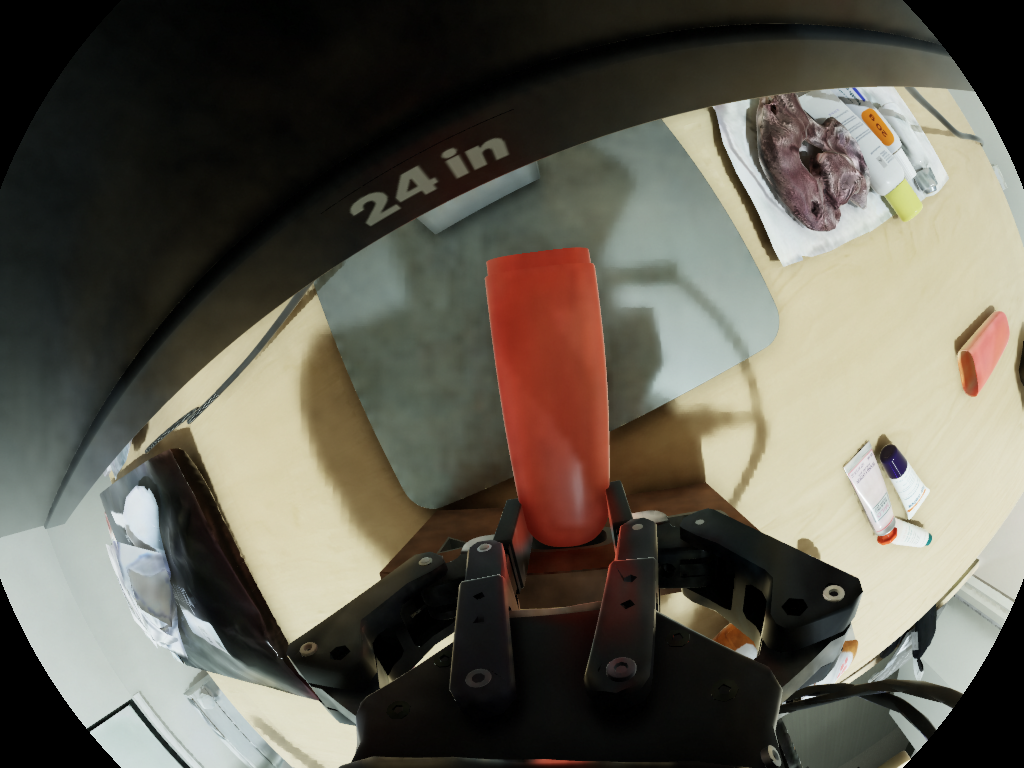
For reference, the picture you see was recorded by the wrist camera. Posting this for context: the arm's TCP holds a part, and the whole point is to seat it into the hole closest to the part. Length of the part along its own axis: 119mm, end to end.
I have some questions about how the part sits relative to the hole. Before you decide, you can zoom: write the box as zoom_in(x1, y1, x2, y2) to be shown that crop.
zoom_in(370, 230, 800, 660)
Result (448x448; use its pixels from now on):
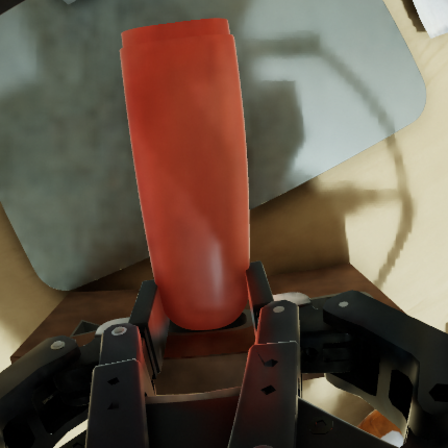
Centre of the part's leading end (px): (206, 326)
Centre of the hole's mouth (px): (205, 322)
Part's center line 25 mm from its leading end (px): (202, 271)
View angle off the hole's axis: 64°
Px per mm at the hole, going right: 2.3
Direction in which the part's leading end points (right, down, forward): [0.12, 0.99, 0.09]
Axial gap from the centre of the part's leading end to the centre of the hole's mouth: 0.0023 m
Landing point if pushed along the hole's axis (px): (207, 330)
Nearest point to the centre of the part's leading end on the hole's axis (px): (205, 317)
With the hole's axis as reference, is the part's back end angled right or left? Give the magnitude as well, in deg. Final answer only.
1° right
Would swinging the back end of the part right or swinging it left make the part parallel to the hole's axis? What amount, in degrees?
1° left
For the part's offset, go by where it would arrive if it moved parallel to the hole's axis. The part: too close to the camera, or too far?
Too close
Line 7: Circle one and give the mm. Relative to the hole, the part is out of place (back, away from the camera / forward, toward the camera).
Forward, toward the camera, 8.5 mm
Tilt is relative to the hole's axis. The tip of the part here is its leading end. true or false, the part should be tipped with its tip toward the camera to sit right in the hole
true
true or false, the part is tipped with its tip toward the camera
false
